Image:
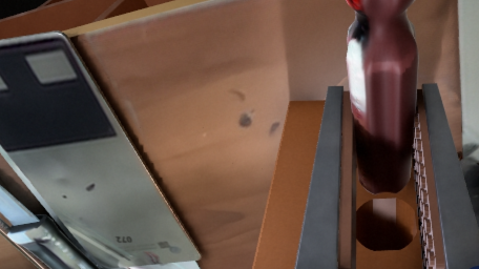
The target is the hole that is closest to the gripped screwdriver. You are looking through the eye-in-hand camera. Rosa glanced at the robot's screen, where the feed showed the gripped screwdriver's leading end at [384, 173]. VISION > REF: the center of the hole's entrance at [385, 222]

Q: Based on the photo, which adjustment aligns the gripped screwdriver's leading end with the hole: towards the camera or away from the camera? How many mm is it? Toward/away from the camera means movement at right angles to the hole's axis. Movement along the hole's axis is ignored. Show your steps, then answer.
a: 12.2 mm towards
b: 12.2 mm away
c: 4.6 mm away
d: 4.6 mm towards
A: Leading end at [384, 173], hole at [385, 222]
Gap along the axis ≈ 11.4 mm
Pushed straight in, it lands at [384, 195]
Its miss has a component of 27.0 px away from the camera
Scale that way ≈ 2.21 px/mm
Offset = 27.0 / 2.21 = 12.2 mm
=> a
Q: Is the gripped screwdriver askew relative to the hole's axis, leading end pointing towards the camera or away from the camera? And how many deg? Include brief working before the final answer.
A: Leading end at [384, 173]
50 mm back along its center line: [383, 68]
If it were straight, that would be at [385, 46]
The difference has a component of 18.9 px towards the camera
At about 1.86 px/mm, that's 18.9 / 1.86 = 10.2 mm
Its rear end leans asin(10.2 / 50) = 12° that way, so its leading end points away from the camera
=> 12° away
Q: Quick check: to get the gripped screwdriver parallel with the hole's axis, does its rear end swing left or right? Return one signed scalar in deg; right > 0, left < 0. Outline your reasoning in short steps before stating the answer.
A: Leading end at [384, 173]
50 mm back along its center line: [383, 68]
If it were straight, that would be at [385, 46]
The difference has a component of 2.0 px left
At about 3.67 px/mm, that's 2.0 / 3.67 = 0.5 mm
Its rear end leans asin(0.5 / 50) = 1° that way, so its leading end points right
=> 1
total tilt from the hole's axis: 12°
